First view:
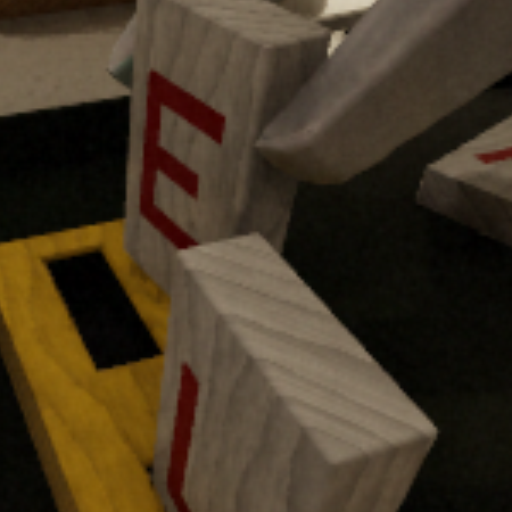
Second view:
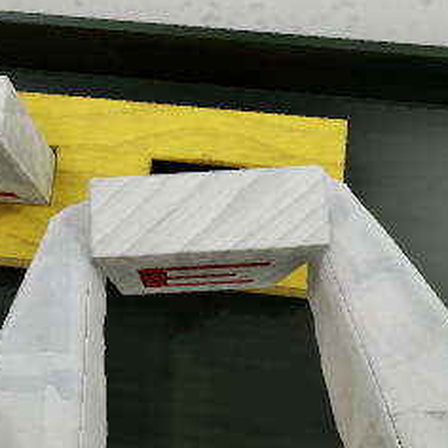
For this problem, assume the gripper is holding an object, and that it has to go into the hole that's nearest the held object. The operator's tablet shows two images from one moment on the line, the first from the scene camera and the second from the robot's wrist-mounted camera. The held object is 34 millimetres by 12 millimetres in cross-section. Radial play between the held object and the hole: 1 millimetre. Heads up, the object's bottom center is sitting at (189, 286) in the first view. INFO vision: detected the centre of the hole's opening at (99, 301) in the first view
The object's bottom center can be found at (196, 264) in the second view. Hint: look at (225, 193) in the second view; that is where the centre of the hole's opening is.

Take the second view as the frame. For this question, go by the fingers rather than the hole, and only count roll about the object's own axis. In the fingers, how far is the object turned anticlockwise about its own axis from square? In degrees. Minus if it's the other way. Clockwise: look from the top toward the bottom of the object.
0

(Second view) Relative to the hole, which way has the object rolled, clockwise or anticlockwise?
anticlockwise

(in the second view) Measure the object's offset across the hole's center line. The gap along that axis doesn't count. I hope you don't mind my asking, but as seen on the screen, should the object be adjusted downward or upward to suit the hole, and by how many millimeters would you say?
Upward, 17 mm

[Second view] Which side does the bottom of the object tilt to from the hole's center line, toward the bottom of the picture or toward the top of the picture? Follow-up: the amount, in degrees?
1 deg up
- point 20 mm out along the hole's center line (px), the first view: (101, 220)
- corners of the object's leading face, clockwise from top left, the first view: (121, 250), (167, 235), (267, 326), (215, 347)
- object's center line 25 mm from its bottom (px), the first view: (203, 178)
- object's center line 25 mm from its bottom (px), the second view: (200, 246)
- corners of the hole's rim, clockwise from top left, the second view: (150, 155), (308, 170), (303, 231), (143, 215)
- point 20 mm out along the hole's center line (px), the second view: (231, 168)
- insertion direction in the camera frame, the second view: [0.06, 0.16, 0.98]
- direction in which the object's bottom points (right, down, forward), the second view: [0.05, 0.15, 0.99]
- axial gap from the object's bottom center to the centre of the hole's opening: 3 mm
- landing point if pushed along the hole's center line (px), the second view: (196, 266)
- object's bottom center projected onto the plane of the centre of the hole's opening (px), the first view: (187, 297)

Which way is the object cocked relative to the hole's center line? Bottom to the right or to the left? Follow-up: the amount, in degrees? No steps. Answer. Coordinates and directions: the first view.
0 deg
